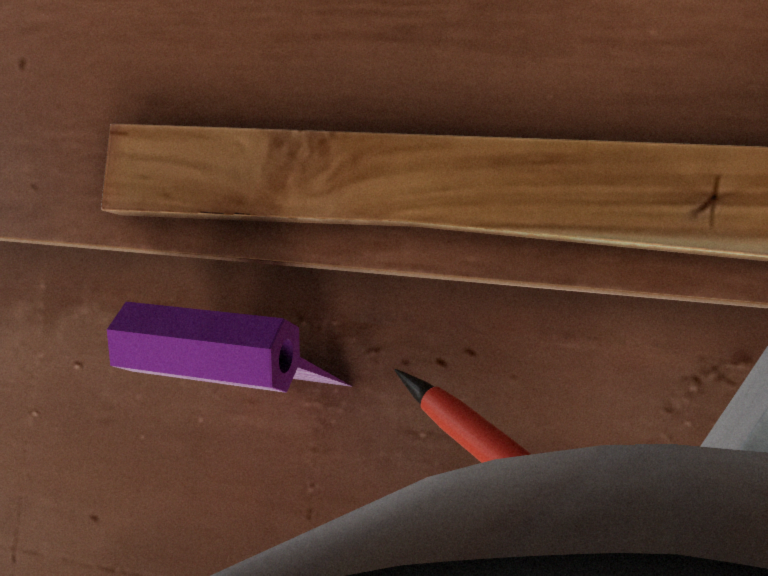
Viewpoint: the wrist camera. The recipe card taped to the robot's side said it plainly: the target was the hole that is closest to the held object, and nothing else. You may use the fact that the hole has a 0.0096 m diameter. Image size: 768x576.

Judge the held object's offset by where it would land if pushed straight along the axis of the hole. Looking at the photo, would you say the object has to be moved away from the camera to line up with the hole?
No
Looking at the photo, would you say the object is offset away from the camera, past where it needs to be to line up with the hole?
Yes
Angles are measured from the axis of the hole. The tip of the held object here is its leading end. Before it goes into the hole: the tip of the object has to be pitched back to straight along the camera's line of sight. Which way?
Toward the lens
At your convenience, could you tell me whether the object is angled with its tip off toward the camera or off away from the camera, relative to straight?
Away
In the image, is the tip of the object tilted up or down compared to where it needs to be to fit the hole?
up
